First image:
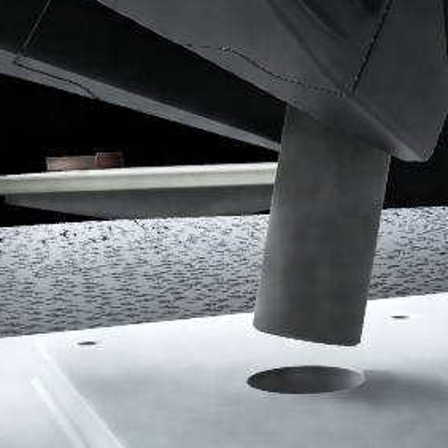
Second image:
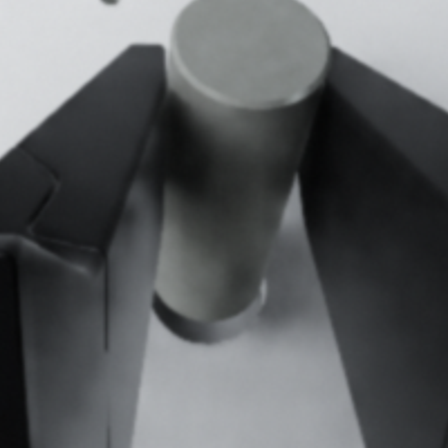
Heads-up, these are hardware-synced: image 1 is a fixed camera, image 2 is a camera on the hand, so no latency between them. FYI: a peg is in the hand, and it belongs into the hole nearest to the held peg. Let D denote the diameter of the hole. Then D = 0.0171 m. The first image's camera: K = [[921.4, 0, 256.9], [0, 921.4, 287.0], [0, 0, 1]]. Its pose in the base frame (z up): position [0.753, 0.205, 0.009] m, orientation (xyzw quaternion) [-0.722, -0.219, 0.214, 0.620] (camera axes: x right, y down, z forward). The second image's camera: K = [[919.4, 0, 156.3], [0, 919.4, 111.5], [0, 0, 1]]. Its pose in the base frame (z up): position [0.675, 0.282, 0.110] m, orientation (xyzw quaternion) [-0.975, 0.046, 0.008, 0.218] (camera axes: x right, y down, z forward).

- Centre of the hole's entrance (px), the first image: (305,378)
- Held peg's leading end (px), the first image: (305,336)
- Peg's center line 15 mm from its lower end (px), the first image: (321,236)
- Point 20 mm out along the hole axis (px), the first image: (301,243)
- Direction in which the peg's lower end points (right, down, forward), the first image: [-0.15, 0.99, 0.04]
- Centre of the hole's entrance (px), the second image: (206,284)
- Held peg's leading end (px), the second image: (206,270)
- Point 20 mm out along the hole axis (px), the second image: (209,245)
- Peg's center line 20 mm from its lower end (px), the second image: (220,196)
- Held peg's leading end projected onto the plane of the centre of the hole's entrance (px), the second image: (205,281)
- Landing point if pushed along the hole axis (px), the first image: (307,377)

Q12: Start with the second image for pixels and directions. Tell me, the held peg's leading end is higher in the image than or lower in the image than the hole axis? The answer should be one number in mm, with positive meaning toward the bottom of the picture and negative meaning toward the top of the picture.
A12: -1

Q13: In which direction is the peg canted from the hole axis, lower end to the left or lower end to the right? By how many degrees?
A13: 4.7° left

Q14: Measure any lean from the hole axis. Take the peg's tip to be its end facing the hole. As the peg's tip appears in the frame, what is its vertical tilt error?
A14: Tip tilted down

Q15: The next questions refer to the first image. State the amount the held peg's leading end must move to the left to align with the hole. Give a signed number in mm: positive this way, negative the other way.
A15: 0
